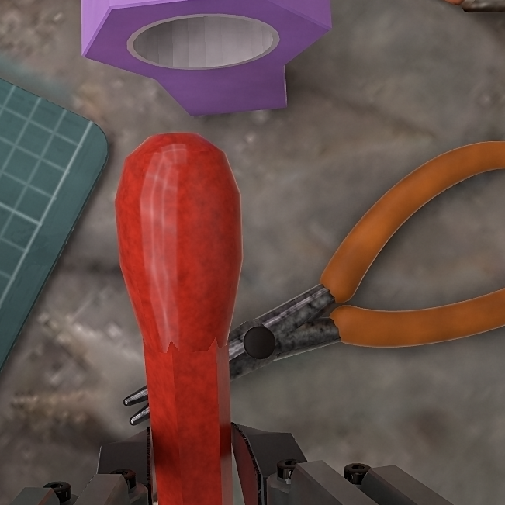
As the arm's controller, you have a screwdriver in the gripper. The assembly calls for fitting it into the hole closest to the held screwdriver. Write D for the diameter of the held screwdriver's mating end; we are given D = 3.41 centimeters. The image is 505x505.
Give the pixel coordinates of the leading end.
[173, 135]
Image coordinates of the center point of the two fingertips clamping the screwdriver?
[190, 433]
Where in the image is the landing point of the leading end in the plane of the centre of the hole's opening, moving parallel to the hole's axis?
[170, 48]
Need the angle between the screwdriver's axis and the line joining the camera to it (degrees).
83 degrees
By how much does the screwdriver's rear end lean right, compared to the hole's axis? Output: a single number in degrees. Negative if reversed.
2
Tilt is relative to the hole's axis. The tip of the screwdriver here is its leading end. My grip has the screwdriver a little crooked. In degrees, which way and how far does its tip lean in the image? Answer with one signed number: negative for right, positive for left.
2°
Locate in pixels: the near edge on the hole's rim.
[203, 16]
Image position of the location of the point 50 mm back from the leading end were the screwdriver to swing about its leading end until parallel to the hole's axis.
[179, 318]
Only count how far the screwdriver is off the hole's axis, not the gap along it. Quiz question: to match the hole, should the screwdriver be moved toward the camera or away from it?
Toward it
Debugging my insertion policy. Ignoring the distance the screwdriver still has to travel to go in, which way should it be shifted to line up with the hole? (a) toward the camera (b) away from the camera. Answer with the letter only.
a
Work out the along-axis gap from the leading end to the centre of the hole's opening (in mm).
25.7 mm
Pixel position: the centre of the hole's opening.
[202, 44]
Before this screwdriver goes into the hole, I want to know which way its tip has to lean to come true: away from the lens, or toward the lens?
Away from the lens
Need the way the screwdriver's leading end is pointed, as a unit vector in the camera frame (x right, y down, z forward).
[-0.06, -1.00, 0.05]
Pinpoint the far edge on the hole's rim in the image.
[202, 67]
